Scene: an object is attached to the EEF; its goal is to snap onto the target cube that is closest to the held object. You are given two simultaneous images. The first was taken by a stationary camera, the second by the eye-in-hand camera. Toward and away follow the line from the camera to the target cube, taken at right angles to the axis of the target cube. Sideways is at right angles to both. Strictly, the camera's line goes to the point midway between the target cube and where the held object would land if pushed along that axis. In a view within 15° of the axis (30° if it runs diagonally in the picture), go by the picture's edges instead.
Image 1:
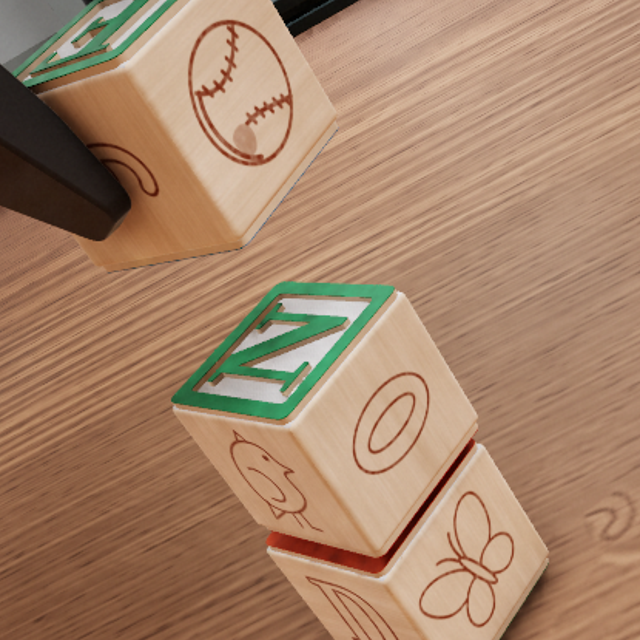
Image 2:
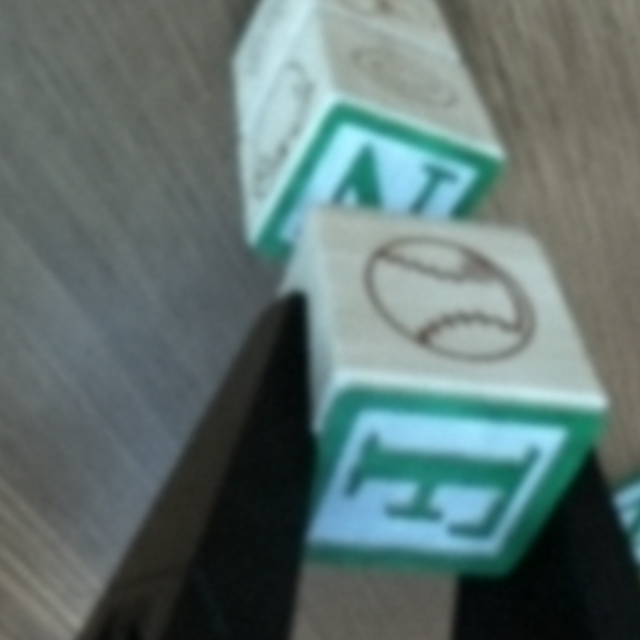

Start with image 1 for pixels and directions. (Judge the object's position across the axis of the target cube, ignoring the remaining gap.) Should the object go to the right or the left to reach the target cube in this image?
The left
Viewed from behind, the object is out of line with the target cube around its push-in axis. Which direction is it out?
Counterclockwise
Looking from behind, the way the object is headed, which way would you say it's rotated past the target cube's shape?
Counterclockwise.
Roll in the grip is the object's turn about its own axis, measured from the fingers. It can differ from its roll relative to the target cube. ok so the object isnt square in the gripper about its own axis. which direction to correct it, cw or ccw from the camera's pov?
cw
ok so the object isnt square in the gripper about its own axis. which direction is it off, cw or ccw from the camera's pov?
ccw
